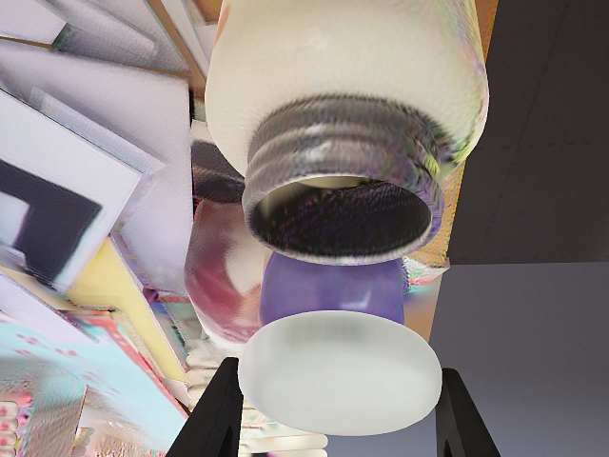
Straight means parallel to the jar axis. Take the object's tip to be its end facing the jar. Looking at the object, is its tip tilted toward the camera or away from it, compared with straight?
away
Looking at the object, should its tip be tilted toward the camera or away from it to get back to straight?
toward
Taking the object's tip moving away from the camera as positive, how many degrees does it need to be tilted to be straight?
-11.9°
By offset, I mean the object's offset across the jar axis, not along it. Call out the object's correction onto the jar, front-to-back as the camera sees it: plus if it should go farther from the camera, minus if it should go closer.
-23 mm
